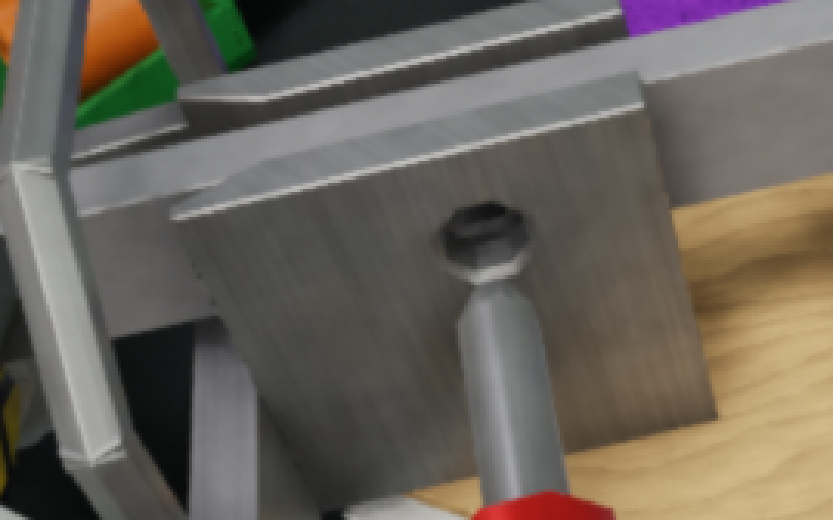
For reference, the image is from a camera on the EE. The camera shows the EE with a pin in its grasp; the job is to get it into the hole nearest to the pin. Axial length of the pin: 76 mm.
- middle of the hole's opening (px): (485,242)
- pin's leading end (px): (492,292)
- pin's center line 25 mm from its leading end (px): (523,477)
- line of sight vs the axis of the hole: 44 degrees
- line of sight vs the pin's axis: 46 degrees
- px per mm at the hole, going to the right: 9.4
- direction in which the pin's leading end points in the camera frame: [-0.16, -0.71, 0.68]
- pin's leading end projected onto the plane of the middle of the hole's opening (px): (488,253)
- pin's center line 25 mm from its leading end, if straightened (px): (515,476)
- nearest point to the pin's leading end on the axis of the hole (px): (490,280)
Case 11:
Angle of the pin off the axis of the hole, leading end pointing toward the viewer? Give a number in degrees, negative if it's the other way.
1
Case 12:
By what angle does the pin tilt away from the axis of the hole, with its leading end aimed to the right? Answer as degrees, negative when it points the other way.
-2
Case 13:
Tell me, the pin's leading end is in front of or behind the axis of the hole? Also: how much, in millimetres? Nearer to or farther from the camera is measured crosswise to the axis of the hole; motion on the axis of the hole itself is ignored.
behind, 2 mm
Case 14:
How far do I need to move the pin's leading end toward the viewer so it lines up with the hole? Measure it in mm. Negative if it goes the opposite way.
2
